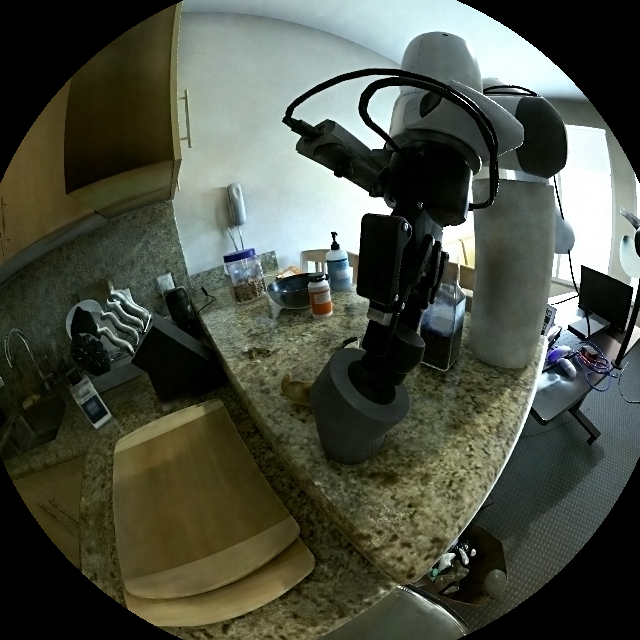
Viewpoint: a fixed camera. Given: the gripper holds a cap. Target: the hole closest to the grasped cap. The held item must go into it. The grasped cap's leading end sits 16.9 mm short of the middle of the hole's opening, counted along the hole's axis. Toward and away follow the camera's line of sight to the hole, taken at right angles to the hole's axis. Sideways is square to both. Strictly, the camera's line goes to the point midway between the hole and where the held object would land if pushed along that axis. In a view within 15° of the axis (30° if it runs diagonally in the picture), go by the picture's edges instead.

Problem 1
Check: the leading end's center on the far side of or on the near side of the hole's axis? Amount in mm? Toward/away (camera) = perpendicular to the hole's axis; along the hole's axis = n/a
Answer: Far side, 3 mm
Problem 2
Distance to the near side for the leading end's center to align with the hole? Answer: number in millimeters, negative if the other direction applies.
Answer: 3
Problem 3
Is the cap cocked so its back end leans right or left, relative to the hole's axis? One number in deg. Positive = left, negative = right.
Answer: 6
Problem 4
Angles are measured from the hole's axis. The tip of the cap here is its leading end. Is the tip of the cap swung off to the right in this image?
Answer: Yes.
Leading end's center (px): (382, 368)
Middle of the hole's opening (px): (372, 381)
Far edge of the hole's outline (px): (382, 370)
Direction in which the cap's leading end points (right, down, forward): [-0.36, 0.83, 0.41]
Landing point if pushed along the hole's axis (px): (373, 379)
